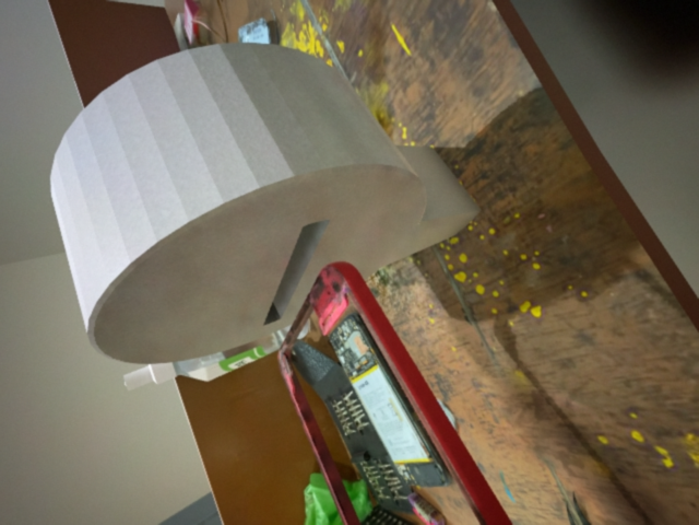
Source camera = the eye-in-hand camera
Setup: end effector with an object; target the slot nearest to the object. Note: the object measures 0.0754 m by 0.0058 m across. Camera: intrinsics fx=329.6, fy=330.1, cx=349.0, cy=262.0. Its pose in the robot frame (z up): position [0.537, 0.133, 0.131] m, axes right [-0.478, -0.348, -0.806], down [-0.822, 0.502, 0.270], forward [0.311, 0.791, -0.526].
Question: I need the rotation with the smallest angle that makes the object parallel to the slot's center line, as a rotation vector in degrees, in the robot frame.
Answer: [0, -3, -6]
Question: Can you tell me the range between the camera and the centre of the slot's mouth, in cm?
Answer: 12.6 cm
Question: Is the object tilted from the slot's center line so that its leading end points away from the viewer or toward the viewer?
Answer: away
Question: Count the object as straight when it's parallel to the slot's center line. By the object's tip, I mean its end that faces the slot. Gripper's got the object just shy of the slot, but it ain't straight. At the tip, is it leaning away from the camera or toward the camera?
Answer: Away
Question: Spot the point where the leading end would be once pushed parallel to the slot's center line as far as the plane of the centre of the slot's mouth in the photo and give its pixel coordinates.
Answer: [289, 287]
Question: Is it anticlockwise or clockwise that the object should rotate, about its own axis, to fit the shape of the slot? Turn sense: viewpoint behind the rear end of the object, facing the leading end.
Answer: anticlockwise
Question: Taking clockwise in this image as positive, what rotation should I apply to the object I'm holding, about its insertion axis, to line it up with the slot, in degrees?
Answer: -5°
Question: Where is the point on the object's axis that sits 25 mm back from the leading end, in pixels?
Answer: [332, 375]
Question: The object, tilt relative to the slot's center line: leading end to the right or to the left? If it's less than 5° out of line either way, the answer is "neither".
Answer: neither
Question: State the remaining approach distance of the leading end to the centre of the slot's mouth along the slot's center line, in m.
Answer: 0.0113 m
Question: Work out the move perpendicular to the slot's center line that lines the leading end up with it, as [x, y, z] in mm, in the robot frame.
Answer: [0.0, -3.1, 0.9]
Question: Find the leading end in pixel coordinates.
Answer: [302, 313]
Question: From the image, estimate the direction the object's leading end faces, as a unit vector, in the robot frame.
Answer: [0.99, 0.11, -0.06]
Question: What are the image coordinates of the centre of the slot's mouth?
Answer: [289, 284]
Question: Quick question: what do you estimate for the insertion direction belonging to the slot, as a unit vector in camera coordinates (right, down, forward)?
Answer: [-0.48, -0.82, 0.31]
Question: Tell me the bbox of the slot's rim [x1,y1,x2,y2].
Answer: [262, 218, 331, 326]
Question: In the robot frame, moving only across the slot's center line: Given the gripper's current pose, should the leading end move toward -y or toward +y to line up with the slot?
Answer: -y
